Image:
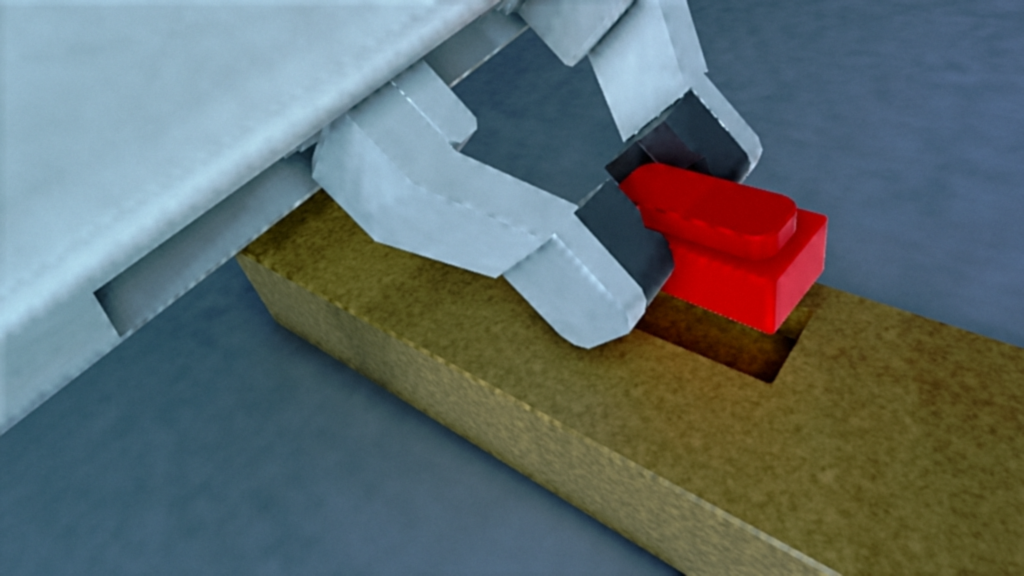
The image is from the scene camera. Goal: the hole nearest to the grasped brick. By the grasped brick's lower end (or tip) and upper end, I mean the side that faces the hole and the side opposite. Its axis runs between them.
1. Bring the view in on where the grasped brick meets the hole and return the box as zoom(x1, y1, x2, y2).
zoom(530, 80, 950, 500)
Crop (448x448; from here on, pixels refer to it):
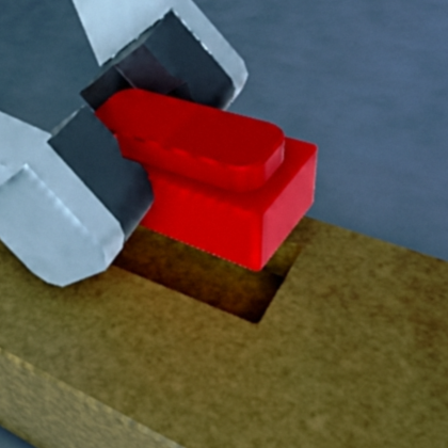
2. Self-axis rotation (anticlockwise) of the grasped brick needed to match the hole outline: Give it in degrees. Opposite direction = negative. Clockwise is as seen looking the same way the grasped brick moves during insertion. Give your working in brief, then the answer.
Across its lower end, its midline runs from [101, 169] to [287, 235]
Matched to the hole, that would run from [96, 174] to [292, 229]
So it's rolled about 5° clockwise
=> 5
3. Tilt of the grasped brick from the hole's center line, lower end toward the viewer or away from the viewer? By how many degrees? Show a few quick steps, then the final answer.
Lower end at [185, 199]
10 mm back along its center line: [182, 147]
If it were straight, that would be at [188, 148]
The difference has a component of 0.8 px away from the viewer
At about 4.47 px/mm, that's 0.8 / 4.47 = 0.2 mm
Its upper end leans asin(0.2 / 10) = 1° that way, so its lower end points toward the viewer
=> 1° toward
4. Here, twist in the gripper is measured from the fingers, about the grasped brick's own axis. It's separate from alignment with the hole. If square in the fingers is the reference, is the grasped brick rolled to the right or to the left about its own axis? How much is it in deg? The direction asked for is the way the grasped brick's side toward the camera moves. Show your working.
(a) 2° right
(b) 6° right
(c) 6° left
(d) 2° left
Across its lower end, its midline runs from [101, 169] to [287, 235]
Square in the fingers, that would run from [96, 175] to [292, 228]
So it's rolled about 6° to the left
=> c
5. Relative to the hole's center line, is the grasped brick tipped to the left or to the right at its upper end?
left
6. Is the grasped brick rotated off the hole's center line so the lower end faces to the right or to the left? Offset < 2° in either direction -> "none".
right
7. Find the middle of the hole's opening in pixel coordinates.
[179, 245]
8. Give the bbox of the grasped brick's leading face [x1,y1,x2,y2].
[71, 142, 315, 272]
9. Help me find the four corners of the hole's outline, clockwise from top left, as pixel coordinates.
[117, 183], [303, 246], [257, 325], [64, 245]
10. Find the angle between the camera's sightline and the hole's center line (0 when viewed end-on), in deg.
43
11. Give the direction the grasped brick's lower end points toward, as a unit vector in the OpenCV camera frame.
[0.24, 0.72, 0.65]
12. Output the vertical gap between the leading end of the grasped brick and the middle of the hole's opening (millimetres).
10.9
